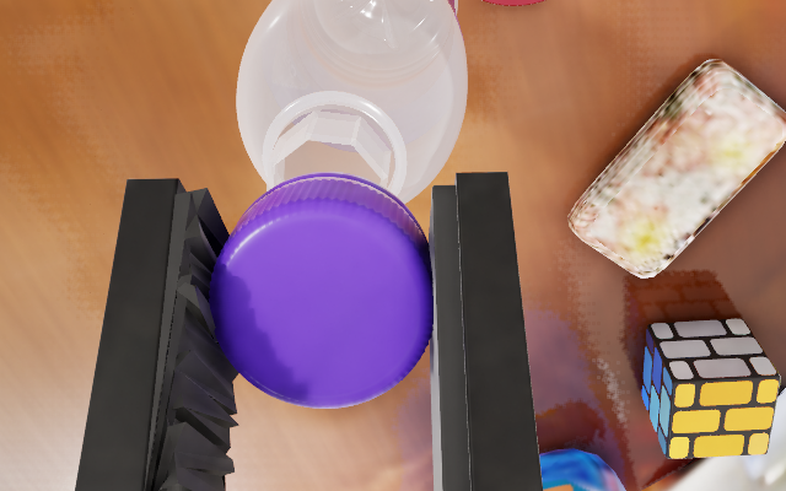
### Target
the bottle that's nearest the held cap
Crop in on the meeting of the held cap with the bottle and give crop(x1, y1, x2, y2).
crop(90, 0, 560, 470)
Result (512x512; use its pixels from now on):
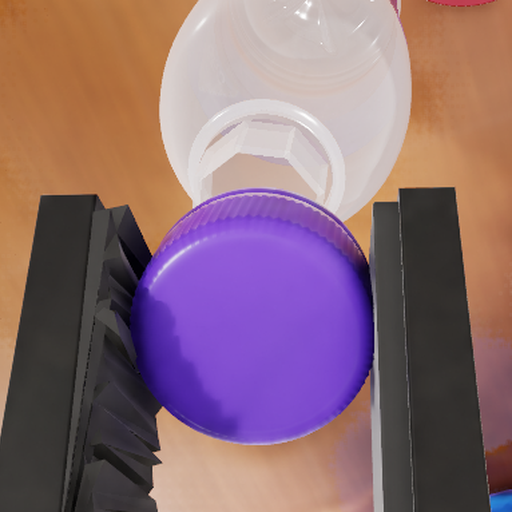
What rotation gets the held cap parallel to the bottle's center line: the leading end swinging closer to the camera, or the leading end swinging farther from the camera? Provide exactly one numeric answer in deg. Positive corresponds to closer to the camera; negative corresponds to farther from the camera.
+10
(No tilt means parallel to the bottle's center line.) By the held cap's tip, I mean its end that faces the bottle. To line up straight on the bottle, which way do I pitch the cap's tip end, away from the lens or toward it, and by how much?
Toward the lens, 10°
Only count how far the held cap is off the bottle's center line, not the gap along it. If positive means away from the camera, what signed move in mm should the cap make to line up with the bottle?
+5.3 mm
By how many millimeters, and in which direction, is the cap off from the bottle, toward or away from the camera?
5.3 mm toward the camera
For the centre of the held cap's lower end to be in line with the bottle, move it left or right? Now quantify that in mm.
left, 3.7 mm
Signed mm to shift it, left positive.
3.7 mm
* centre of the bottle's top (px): (257, 208)
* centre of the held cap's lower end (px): (262, 291)
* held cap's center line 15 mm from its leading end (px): (253, 335)
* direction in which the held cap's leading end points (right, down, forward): [-0.01, -0.33, 0.95]
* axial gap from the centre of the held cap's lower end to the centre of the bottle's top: 36.4 mm
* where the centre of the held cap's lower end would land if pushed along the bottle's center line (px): (284, 187)
